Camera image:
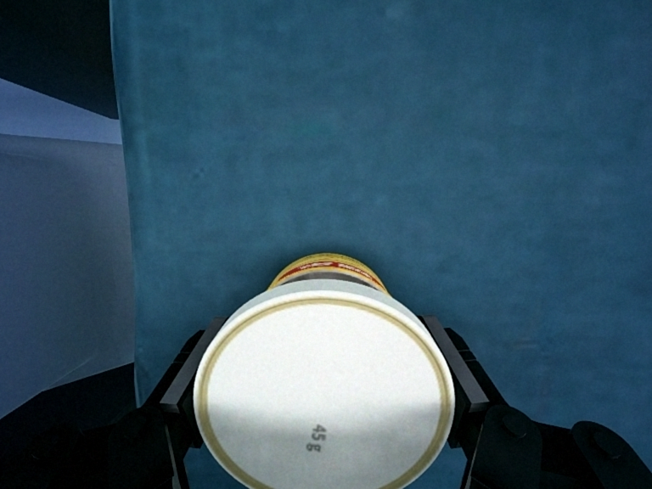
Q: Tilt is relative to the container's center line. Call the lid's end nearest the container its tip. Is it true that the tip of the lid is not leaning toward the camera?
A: No
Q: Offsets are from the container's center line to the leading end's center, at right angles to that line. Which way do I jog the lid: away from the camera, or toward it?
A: away
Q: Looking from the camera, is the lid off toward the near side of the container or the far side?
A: Near side
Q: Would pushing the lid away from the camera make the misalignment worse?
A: No
